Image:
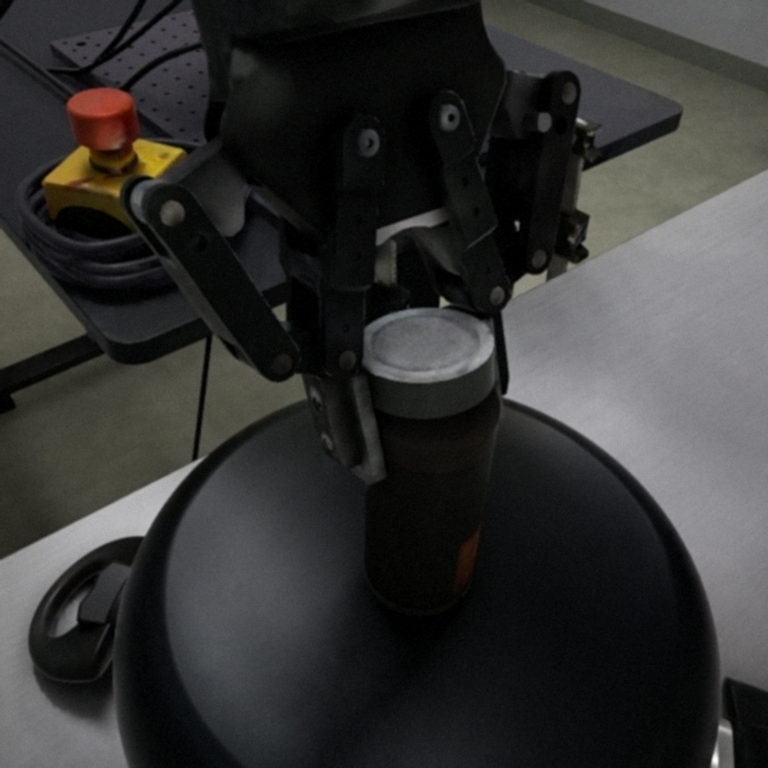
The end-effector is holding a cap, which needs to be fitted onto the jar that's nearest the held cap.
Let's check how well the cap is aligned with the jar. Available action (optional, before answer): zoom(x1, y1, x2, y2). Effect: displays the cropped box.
zoom(360, 250, 600, 490)
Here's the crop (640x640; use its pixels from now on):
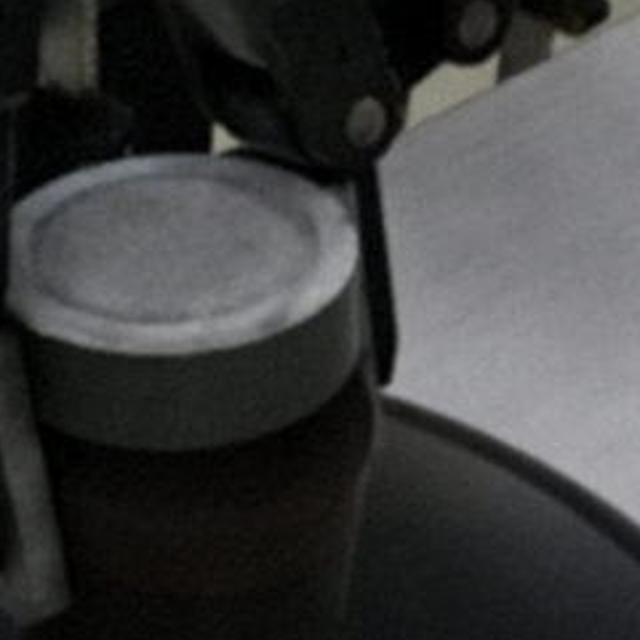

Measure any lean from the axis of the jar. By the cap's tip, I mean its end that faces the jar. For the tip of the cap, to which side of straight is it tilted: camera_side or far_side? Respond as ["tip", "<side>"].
["tip", "camera_side"]

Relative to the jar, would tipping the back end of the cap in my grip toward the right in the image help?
Yes

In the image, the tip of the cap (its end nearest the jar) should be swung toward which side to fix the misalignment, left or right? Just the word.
left

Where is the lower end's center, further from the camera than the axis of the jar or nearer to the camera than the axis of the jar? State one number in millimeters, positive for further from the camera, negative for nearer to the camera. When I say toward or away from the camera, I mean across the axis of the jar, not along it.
3

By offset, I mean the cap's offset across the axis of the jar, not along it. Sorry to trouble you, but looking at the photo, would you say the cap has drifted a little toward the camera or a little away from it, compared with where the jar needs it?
away

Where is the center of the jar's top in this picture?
[196, 404]

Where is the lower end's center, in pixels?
[176, 342]

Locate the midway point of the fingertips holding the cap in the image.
[173, 528]

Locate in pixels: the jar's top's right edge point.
[376, 421]

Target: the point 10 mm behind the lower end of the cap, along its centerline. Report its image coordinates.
[171, 266]

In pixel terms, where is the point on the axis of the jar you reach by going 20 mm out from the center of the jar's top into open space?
[209, 269]

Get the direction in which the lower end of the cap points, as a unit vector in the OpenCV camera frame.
[0.07, 0.83, 0.56]

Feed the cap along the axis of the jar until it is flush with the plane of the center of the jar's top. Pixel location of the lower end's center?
[172, 384]
